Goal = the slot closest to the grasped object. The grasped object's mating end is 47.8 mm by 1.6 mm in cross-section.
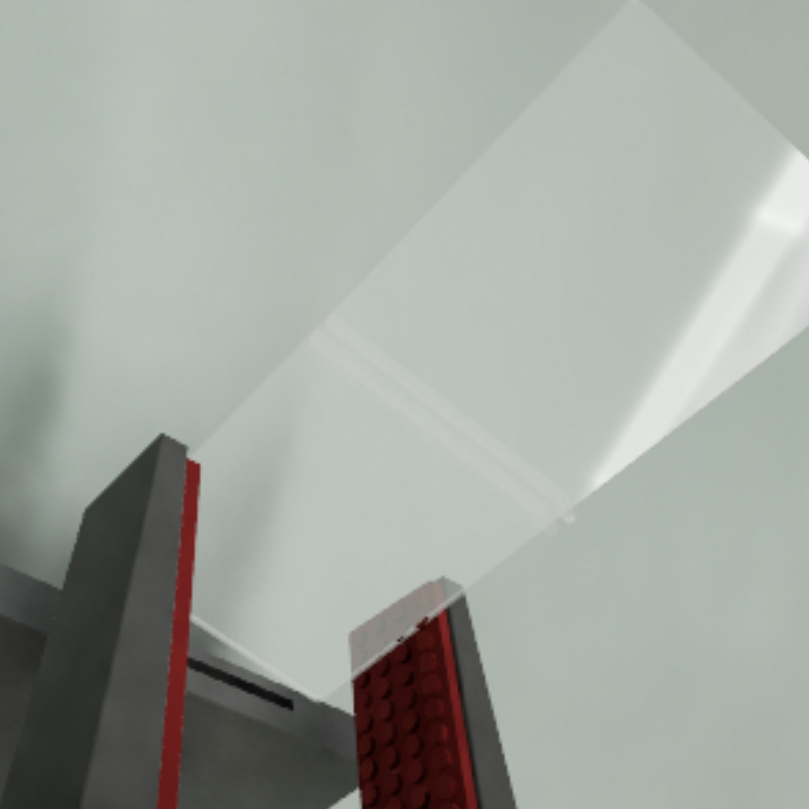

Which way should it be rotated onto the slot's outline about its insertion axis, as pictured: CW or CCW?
CCW

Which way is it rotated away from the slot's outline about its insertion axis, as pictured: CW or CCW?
CW

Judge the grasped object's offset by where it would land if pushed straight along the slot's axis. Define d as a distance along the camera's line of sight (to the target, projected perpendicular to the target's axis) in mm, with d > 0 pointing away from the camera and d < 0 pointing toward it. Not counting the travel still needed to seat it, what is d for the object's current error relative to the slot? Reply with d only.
2

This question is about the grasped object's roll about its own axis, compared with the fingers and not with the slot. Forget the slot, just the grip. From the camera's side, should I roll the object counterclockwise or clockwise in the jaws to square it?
counterclockwise
